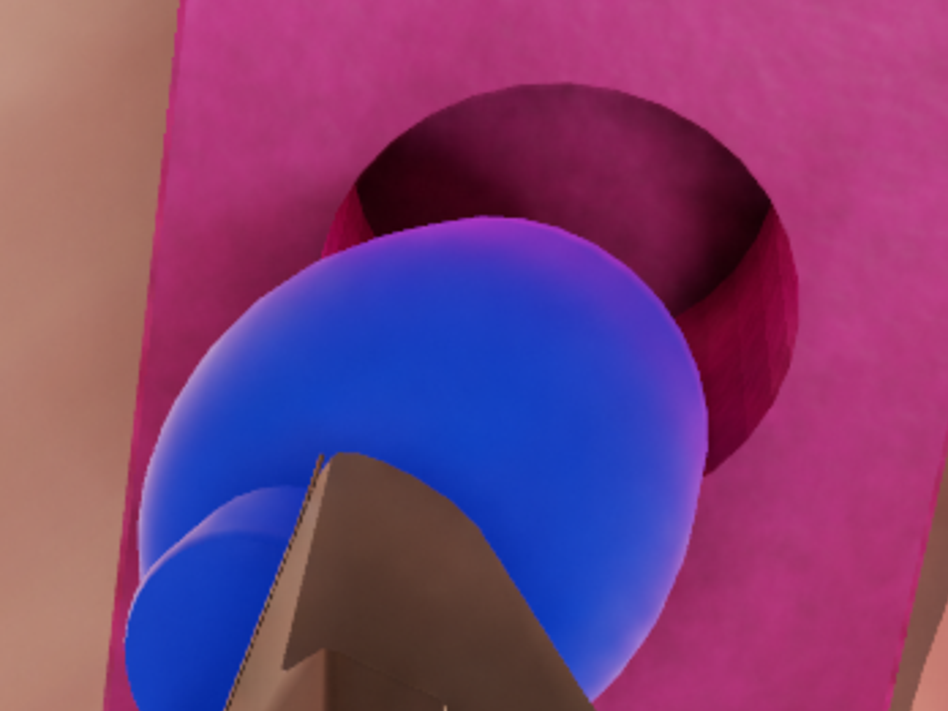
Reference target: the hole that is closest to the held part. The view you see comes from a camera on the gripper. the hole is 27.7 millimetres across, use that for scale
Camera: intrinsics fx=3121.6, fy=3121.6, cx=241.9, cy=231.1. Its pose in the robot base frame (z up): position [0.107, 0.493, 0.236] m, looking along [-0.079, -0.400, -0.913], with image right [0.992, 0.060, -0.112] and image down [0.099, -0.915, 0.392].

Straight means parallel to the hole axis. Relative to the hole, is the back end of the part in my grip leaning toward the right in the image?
No
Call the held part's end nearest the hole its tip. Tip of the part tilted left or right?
Right
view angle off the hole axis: 24.5°
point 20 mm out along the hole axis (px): (548, 467)
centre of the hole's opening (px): (556, 308)
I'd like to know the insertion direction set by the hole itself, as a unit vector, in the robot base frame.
[0.00, 0.00, -1.00]
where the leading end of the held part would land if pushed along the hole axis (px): (515, 371)
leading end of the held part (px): (512, 409)
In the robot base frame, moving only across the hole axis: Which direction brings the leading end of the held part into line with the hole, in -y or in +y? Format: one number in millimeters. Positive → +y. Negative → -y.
4.3
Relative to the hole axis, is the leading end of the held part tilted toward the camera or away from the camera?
away
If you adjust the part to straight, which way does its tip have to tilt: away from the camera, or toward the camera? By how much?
Toward the camera, 7.6 degrees
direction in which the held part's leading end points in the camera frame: [0.37, -0.24, 0.90]
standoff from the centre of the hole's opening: 5.0 mm
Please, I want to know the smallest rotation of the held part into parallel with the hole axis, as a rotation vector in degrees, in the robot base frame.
[7, 16, 0]
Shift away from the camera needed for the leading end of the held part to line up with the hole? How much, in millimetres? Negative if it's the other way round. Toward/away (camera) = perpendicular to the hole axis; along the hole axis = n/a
-4.2
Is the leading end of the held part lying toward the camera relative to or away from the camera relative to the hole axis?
away
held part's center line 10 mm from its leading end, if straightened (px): (506, 491)
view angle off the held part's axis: 24.3°
